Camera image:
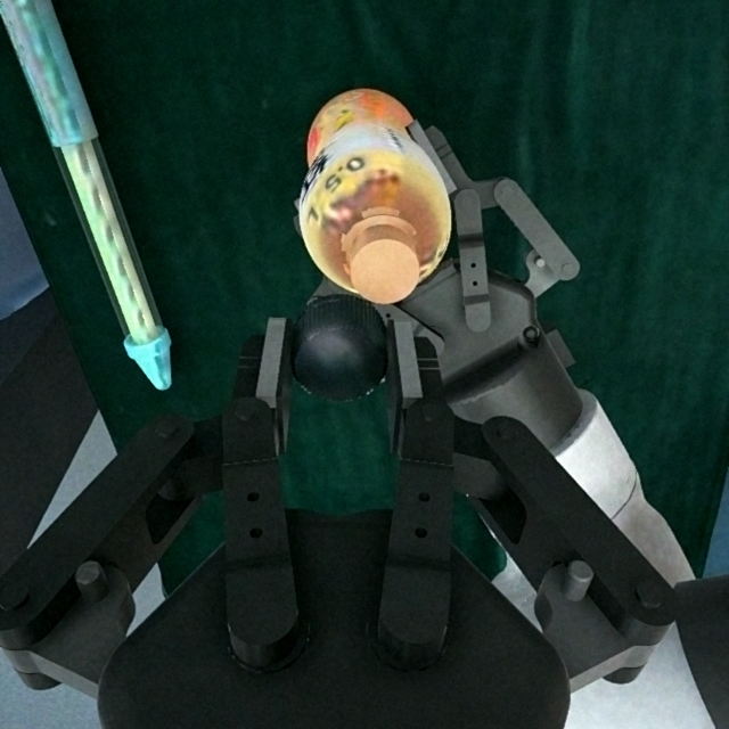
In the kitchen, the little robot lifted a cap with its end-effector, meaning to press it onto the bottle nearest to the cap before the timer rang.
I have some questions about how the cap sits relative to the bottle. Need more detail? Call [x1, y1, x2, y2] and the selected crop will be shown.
[190, 190, 480, 480]
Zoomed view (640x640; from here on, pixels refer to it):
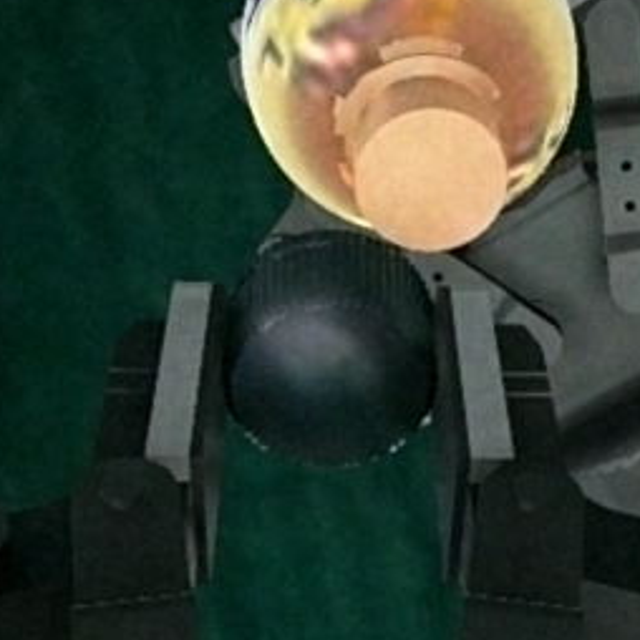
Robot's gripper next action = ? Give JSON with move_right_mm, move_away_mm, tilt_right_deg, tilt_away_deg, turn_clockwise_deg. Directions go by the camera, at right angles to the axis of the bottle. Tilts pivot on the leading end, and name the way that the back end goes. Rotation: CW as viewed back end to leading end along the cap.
{"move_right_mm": 17.2, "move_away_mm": -4.9, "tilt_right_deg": 1, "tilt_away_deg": -3, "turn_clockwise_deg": 0}
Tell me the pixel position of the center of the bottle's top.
x=431, y=182
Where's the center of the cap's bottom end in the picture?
x=330, y=320
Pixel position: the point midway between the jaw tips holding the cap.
x=329, y=364
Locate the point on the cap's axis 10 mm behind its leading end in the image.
x=330, y=359
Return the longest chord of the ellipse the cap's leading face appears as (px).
210
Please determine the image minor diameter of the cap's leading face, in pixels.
175
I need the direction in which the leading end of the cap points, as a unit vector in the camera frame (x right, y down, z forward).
[-0.03, -0.58, 0.82]
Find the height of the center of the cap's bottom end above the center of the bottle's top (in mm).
33.3
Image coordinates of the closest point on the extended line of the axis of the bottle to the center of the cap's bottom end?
x=447, y=278
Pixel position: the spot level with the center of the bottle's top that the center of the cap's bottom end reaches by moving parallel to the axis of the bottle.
x=327, y=219
